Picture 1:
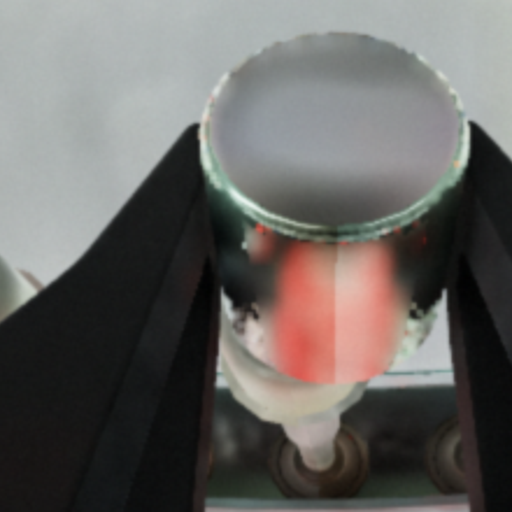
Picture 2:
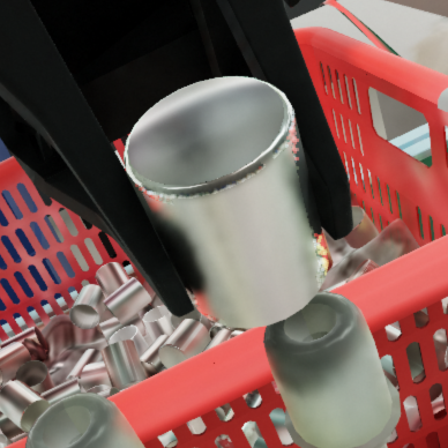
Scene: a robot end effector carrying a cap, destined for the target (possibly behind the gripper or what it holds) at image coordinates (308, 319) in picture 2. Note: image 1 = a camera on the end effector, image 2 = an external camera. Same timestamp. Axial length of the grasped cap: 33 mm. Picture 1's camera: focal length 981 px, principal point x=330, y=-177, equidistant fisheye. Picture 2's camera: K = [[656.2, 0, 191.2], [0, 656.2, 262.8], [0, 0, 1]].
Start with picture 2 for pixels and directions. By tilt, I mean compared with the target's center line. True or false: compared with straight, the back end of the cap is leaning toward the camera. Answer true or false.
true

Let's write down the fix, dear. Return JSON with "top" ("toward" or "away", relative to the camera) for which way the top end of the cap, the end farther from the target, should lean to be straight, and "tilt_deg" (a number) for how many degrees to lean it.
{"top": "away", "tilt_deg": 14}

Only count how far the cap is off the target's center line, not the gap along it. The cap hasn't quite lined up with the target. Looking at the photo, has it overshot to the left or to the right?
It has overshot to the left.

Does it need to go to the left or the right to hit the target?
right

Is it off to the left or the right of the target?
left
